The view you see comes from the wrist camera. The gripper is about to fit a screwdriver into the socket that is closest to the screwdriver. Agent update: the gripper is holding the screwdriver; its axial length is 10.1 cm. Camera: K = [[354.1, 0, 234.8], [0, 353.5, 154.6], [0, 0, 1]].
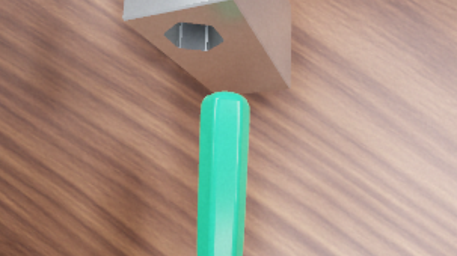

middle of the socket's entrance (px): (194, 37)
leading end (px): (226, 94)
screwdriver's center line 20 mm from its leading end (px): (222, 177)
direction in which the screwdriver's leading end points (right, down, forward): [0.03, -0.99, 0.13]
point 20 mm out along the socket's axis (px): (189, 118)
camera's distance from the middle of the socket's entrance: 9.0 cm
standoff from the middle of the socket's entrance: 13 mm
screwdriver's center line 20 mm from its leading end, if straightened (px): (222, 177)
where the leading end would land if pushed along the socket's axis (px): (228, 44)

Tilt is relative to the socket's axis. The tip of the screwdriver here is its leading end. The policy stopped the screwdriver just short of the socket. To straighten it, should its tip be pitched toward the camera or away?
Its tip should be pitched away from the camera.

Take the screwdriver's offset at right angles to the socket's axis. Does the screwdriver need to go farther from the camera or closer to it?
Closer to the camera, by 2 mm.

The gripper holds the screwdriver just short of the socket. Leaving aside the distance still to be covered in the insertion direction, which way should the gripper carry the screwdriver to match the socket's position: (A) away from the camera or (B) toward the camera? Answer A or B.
B
